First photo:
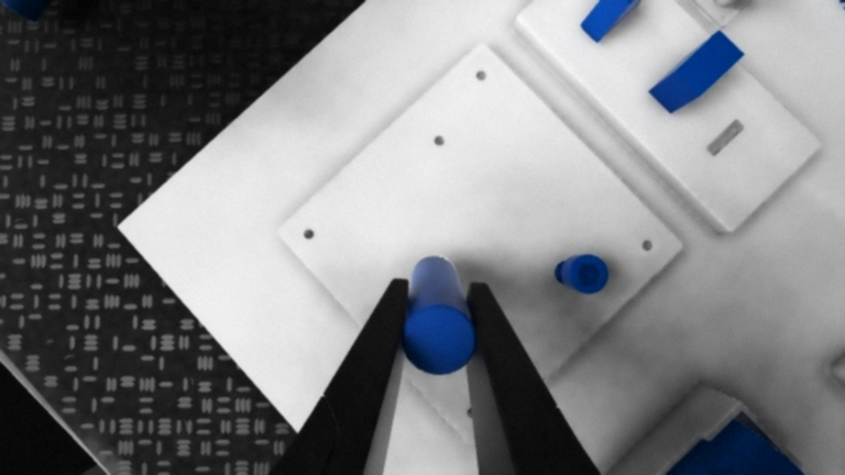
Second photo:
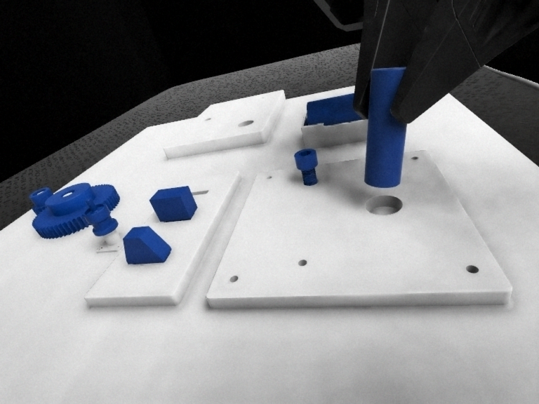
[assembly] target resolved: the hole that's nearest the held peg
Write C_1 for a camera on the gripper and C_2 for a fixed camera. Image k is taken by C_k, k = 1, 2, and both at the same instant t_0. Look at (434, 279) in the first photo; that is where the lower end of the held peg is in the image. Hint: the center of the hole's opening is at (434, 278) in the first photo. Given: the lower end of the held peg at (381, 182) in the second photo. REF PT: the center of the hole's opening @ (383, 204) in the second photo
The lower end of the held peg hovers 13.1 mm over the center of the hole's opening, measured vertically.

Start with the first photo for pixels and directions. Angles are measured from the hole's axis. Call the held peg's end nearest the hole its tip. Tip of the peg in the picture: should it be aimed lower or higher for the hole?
lower
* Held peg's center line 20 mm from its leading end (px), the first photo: (436, 297)
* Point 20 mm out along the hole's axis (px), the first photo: (435, 281)
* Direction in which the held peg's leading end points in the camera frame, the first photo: [0.01, -0.16, 0.99]
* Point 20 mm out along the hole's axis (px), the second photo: (381, 168)
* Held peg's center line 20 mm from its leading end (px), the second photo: (385, 139)
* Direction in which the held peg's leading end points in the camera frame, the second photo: [0.06, 0.91, 0.40]
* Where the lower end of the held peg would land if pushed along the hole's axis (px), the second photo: (383, 205)
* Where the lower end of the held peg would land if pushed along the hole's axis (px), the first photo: (434, 277)
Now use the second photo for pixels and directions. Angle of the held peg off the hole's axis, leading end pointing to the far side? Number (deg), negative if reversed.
-10
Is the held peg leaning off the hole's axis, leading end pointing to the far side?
No
